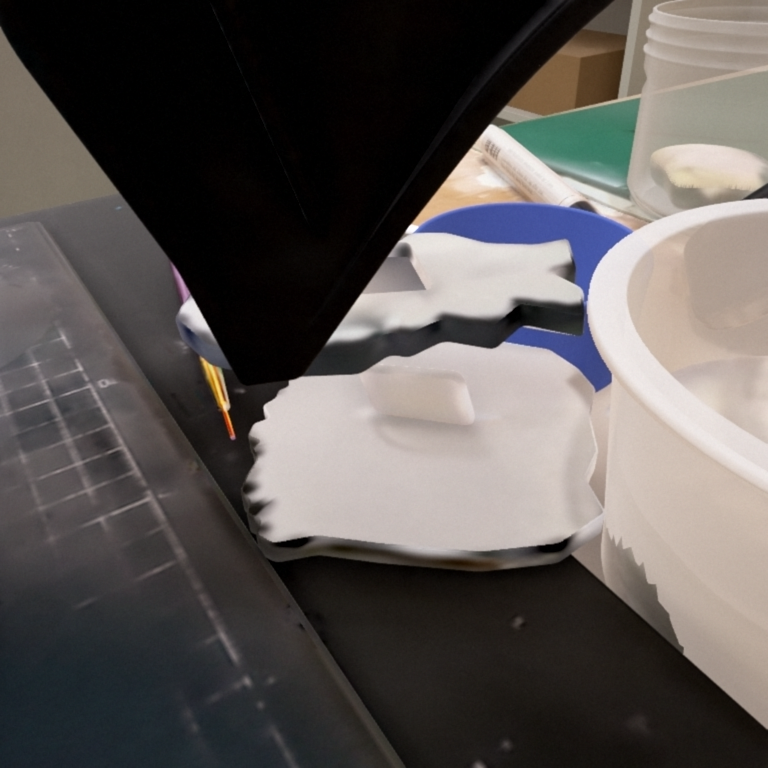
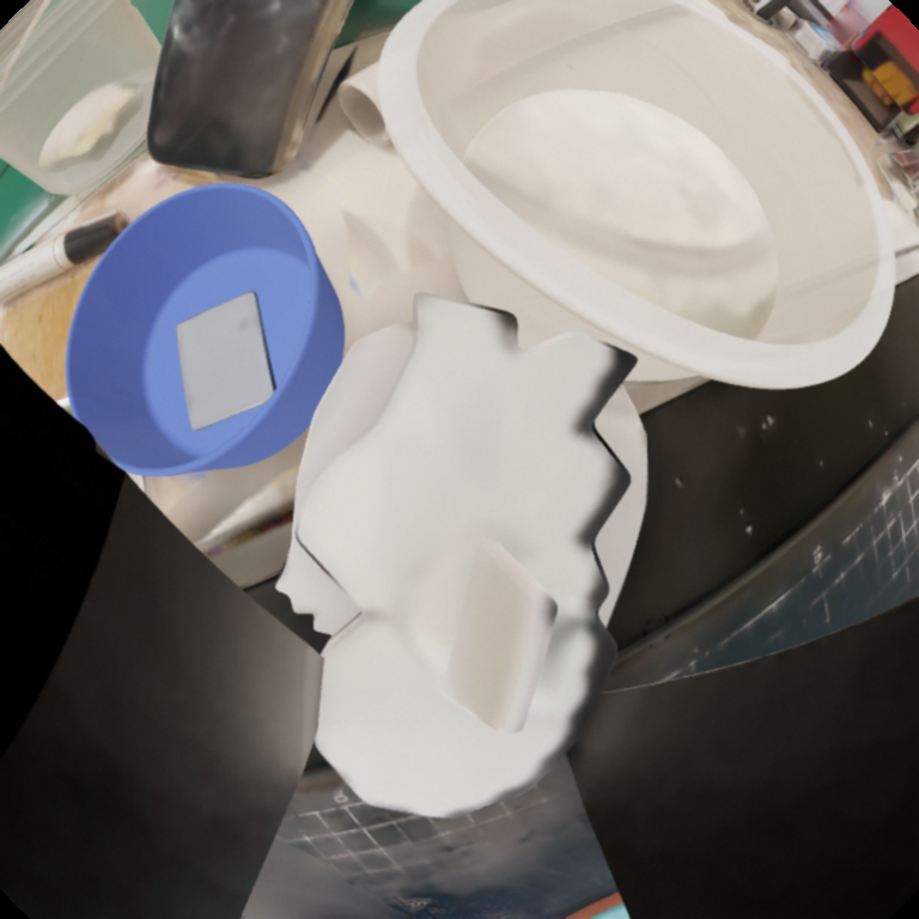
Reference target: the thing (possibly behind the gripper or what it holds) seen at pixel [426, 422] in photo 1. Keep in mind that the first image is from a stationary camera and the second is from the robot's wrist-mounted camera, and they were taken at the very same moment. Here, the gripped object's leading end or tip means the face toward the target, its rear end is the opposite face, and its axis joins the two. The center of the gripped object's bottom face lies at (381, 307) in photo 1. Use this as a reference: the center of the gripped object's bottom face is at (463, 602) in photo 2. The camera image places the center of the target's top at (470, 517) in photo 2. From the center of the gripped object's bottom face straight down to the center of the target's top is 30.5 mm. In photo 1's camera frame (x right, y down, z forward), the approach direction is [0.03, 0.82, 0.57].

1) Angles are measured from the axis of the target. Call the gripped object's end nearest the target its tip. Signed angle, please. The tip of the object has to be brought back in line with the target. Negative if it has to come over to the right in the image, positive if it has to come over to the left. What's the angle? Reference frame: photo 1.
5.0°
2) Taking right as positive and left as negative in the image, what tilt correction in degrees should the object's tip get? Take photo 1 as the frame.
-5.0°
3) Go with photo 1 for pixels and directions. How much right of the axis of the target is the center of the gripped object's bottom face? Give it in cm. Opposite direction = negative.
-0.96
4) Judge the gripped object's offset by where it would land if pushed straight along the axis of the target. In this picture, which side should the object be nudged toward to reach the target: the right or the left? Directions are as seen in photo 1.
It should be nudged toward the right.
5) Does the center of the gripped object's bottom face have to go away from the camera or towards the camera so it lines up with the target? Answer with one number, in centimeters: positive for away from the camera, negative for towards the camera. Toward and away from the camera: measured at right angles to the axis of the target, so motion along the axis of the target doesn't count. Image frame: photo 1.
-0.10
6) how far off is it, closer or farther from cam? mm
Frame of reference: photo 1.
farther, 1.0 mm
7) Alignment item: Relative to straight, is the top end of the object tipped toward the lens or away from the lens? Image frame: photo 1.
The top end is tipped 1.9° toward the lens.
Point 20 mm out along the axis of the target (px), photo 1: (426, 350)
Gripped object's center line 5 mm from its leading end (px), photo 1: (378, 286)
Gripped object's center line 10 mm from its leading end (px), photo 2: (467, 632)
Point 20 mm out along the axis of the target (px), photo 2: (476, 529)
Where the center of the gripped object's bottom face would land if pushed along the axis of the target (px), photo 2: (459, 561)
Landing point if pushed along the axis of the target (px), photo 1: (385, 420)
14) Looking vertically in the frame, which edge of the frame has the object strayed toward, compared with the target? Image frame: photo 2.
The bottom edge
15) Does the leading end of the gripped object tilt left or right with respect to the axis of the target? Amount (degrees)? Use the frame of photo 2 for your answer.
1.1° left
